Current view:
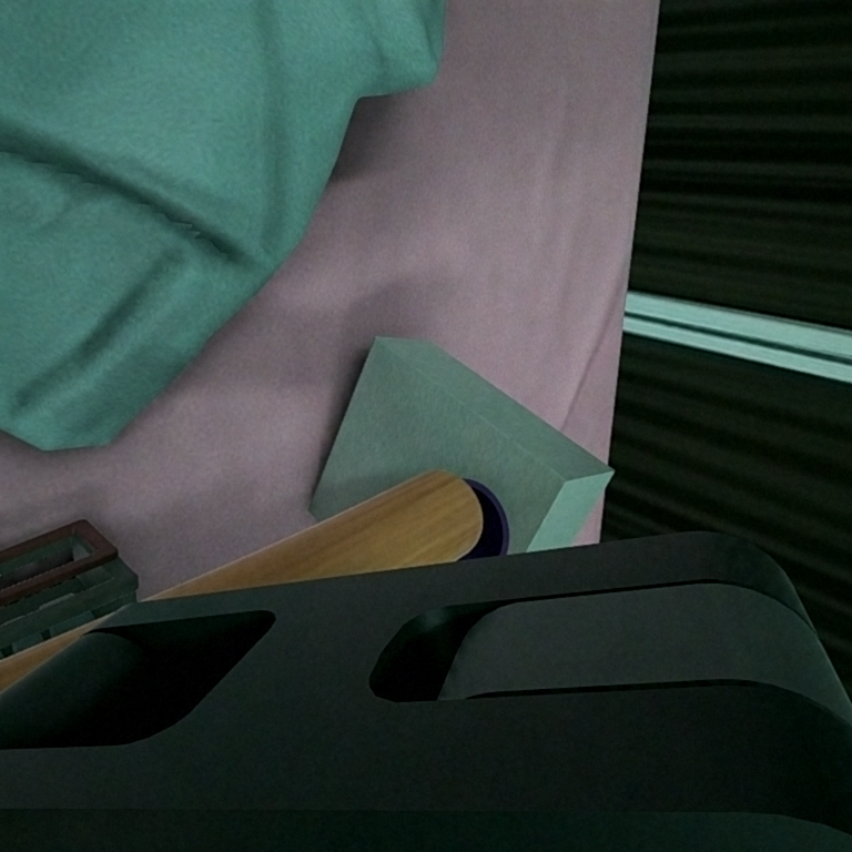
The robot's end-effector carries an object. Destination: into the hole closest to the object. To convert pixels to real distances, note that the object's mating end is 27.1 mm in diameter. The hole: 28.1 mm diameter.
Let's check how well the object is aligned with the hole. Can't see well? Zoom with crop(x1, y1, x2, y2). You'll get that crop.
crop(200, 320, 560, 680)
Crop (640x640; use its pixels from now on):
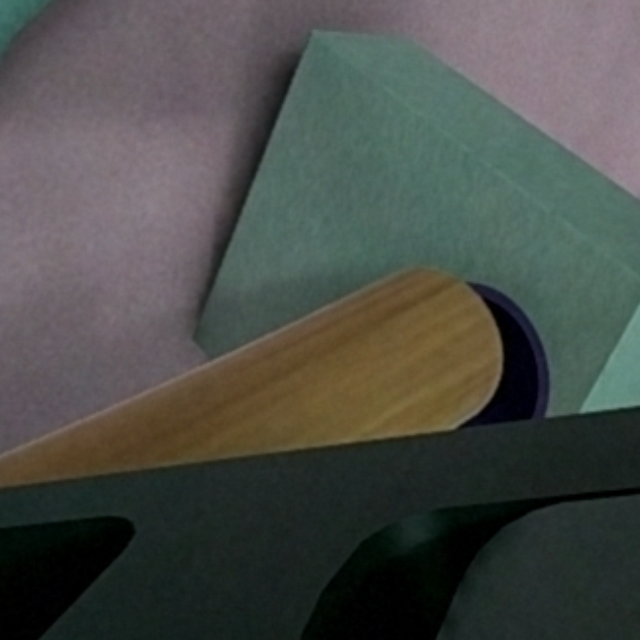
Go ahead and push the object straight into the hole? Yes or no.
No. Tilt the object's back end 10.0° toward the top of the picture and 6.7° to the far side, pivoting on its leading end. Move the object 7 mm toward the bottom of the picture and 5 mm to the far side. Then slide it straight in.
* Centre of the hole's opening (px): (473, 372)
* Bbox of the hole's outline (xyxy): [414, 295, 538, 450]
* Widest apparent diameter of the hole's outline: 159 px
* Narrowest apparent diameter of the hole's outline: 121 px
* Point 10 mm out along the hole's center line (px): (438, 382)
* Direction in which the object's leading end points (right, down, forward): [0.52, -0.18, 0.84]
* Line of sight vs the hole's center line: 39.2°
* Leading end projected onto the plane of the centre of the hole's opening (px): (486, 330)
